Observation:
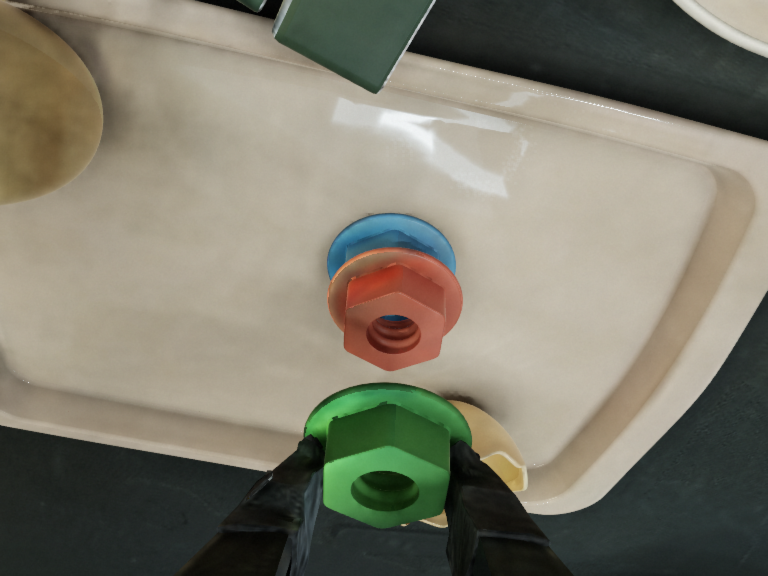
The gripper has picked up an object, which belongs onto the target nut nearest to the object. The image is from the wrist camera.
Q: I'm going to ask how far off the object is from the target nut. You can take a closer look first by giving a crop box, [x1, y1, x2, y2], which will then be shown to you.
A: [220, 260, 510, 550]
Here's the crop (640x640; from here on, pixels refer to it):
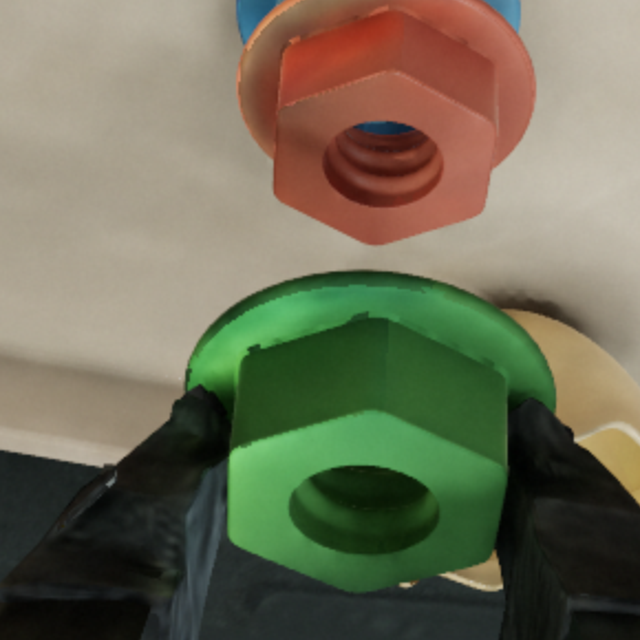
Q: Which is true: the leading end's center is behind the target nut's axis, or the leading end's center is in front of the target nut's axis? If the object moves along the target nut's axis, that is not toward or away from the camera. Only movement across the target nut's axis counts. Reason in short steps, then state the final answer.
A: Leading end at [370, 390], target nut at [382, 166]
Gap along the axis ≈ 32.3 mm
Pushed straight on, it lands at [380, 152]
Its miss has a component of 14.1 px toward the viewer
Scale that way ≈ 6.64 px/mm
Offset = 14.1 / 6.64 = 2.1 mm
So: In front
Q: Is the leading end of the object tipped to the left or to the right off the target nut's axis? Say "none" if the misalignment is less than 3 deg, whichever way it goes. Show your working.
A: Leading end at [370, 390]
10 mm back along its center line: [365, 480]
If it were straight, that would be at [366, 481]
The difference has a component of 0.6 px to the left
At about 11.31 px/mm, that's 0.6 / 11.31 = 0.1 mm
Its rear end leans asin(0.1 / 10) = 1° that way, so its leading end points to the right
So: none
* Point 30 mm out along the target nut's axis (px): [373, 385]
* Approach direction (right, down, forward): [0.04, -0.65, 0.76]
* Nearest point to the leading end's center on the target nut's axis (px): [372, 405]
